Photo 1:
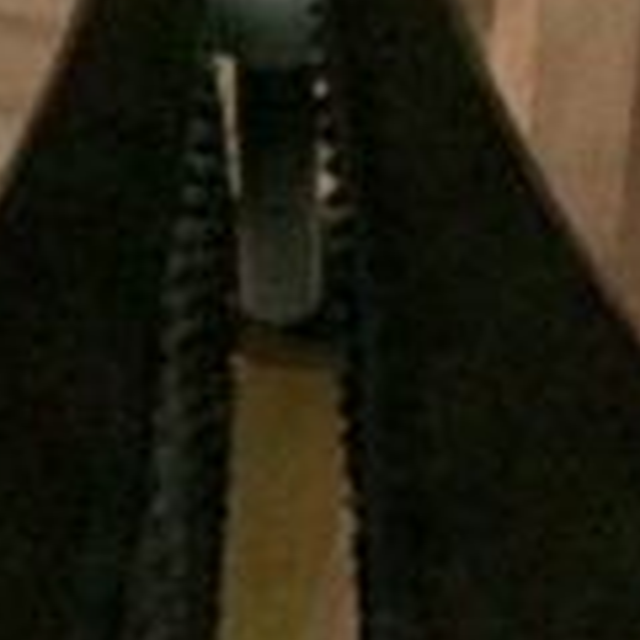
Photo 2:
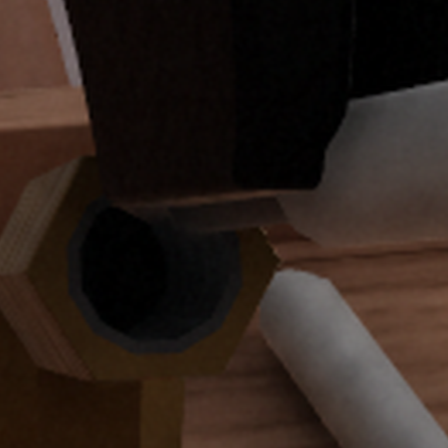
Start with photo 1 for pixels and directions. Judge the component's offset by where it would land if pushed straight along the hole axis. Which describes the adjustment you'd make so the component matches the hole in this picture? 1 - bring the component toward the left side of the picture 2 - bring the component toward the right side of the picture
2

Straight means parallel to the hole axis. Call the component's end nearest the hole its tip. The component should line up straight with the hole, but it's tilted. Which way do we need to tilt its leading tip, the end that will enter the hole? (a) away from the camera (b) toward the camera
b

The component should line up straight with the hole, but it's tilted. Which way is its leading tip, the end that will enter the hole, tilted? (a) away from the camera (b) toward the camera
a

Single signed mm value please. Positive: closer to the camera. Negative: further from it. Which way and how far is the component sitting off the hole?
5

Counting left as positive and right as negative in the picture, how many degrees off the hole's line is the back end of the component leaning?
12°

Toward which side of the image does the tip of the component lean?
Right

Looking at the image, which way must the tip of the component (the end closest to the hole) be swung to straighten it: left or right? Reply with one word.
left
